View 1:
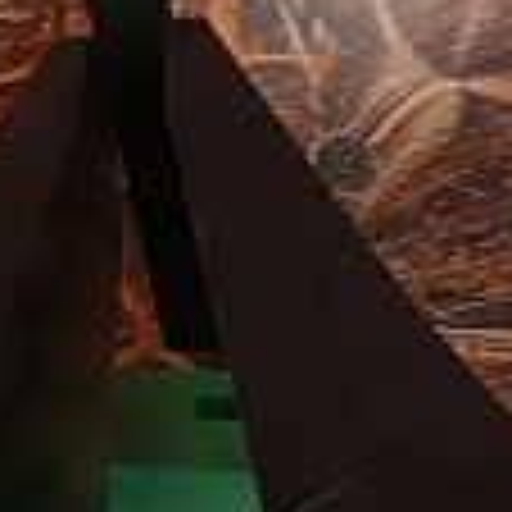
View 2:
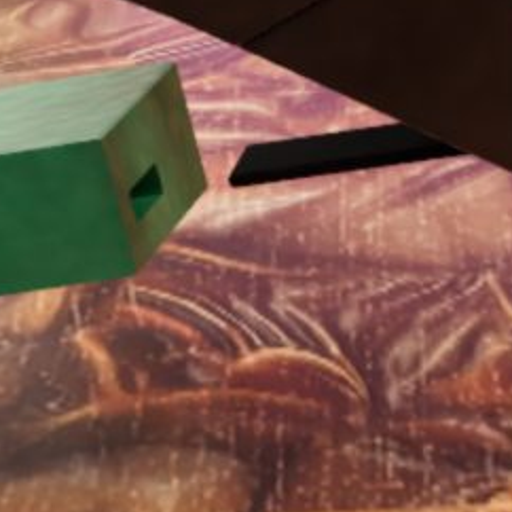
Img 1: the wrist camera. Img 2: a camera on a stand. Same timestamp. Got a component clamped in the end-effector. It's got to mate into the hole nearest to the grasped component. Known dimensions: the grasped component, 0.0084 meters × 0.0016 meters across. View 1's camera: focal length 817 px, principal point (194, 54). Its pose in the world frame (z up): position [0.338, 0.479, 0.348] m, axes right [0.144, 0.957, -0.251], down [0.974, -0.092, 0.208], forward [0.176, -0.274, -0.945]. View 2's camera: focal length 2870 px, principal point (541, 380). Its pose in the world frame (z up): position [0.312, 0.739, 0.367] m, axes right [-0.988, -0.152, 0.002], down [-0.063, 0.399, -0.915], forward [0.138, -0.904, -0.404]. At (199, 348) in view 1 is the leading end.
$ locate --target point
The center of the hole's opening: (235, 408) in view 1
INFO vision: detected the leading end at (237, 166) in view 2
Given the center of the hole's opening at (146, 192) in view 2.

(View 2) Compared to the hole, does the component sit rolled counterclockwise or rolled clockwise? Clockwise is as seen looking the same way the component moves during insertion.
Counterclockwise
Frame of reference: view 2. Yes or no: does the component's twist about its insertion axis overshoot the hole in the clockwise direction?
No
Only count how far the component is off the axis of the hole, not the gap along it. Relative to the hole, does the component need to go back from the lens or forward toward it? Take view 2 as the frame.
Forward toward the lens, 2.3 mm.
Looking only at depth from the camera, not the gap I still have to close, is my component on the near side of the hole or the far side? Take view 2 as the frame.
It's on the far side.
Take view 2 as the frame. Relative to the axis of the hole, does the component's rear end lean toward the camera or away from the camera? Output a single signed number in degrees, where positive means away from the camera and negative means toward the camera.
-2
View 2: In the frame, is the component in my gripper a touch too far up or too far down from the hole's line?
up
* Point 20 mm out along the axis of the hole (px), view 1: (205, 280)
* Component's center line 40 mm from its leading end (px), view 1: (137, 46)
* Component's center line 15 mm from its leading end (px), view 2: (367, 148)
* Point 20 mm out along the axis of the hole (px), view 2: (318, 165)
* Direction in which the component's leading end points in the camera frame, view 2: [-0.96, 0.12, 0.25]
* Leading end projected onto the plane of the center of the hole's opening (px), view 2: (151, 180)
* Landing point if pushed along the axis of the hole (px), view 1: (215, 411)
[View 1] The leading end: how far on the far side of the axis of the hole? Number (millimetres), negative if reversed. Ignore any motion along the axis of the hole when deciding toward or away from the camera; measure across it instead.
0.5
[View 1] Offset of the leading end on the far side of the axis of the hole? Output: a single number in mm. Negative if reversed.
0.5
